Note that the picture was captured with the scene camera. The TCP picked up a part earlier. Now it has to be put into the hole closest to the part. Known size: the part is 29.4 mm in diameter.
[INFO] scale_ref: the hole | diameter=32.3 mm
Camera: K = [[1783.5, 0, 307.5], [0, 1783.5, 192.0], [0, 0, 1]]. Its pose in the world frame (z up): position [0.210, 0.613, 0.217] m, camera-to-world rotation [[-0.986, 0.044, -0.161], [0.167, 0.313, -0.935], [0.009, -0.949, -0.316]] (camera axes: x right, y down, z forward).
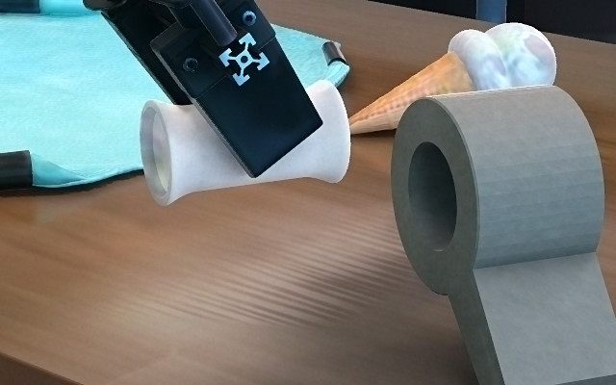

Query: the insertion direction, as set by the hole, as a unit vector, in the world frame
[-0.98, -0.22, 0.00]
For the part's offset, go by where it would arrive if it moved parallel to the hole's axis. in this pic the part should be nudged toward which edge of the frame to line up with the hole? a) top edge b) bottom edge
b
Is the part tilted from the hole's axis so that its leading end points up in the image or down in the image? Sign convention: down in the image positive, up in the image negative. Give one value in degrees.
-1
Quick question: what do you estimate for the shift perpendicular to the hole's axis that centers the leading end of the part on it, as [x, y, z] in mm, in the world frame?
[-0.8, 3.7, -22.1]
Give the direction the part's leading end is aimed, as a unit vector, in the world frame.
[-0.98, -0.21, 0.02]
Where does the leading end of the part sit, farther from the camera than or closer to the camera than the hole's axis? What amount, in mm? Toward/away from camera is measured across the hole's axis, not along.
closer, 4 mm
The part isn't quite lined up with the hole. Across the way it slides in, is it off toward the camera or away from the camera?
toward
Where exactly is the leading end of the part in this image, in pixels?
[330, 131]
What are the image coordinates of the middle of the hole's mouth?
[431, 196]
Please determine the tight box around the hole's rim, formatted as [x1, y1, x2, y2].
[408, 141, 456, 251]
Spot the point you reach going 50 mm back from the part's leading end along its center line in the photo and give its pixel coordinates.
[162, 151]
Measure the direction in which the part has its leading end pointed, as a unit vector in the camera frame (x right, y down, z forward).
[0.93, -0.13, 0.35]
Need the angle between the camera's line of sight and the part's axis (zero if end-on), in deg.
68 degrees
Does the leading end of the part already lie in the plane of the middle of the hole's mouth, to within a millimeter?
no
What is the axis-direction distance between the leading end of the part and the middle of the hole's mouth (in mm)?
31 mm
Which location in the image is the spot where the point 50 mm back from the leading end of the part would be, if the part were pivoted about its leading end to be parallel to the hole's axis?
[162, 149]
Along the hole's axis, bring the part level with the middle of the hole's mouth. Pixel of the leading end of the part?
[428, 120]
